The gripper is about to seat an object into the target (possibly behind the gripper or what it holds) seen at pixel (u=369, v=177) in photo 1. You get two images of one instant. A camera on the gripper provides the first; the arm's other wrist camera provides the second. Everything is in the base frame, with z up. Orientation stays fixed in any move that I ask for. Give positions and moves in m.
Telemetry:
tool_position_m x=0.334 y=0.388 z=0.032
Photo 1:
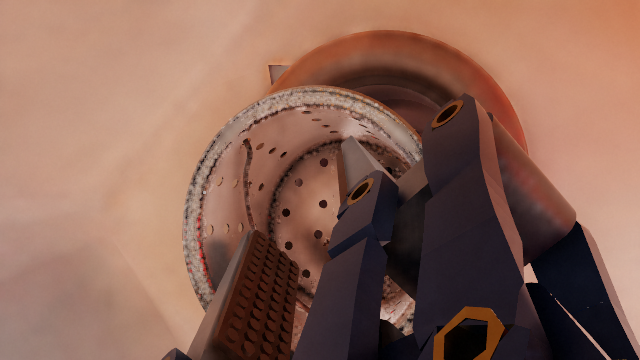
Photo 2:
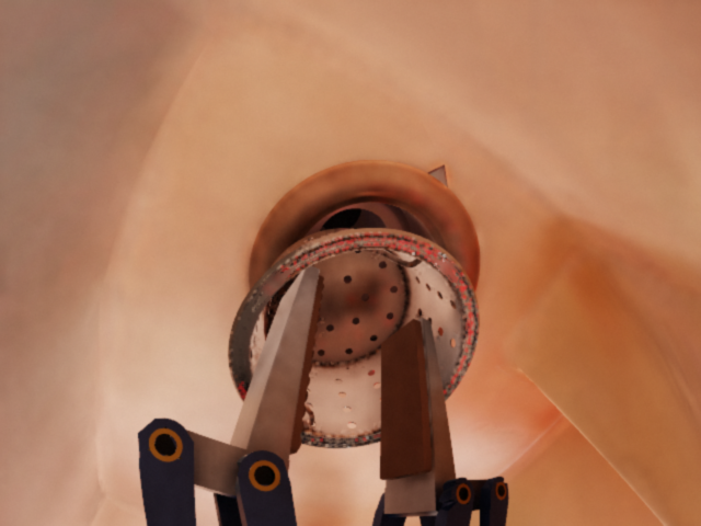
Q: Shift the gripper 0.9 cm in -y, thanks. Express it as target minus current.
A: x=0.000 y=-0.009 z=0.000
